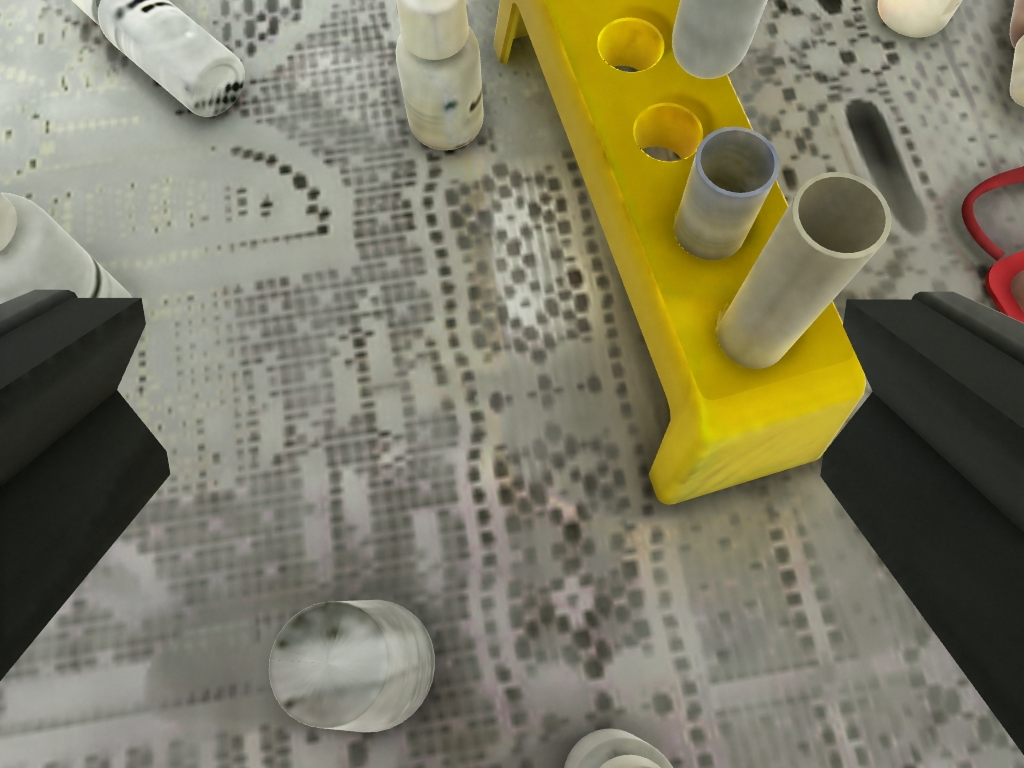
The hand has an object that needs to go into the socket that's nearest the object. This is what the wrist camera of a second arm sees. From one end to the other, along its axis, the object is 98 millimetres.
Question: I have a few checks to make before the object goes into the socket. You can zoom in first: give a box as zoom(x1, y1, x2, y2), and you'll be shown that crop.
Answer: zoom(590, 10, 850, 270)
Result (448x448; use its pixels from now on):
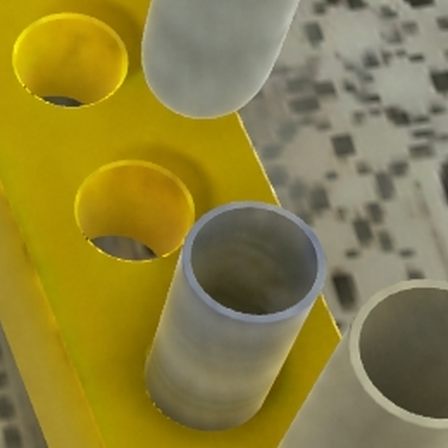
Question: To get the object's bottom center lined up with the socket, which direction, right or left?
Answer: left
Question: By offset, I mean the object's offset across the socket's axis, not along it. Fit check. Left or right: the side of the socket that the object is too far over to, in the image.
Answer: Right
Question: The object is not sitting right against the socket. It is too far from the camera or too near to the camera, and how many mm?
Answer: Too near to the camera, by 1 mm.
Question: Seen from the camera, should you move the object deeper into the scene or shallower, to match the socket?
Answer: Deeper
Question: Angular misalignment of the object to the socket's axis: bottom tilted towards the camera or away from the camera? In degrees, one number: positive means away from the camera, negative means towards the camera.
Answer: -0.8
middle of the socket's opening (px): (134, 210)
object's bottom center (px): (197, 82)
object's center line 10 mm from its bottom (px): (216, 21)
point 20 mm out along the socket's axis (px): (161, 116)
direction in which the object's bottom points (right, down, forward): [0.00, 0.33, 0.94]
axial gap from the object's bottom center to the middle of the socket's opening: 28 mm
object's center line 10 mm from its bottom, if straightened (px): (216, 22)
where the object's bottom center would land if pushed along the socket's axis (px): (155, 220)
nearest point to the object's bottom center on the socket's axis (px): (173, 71)
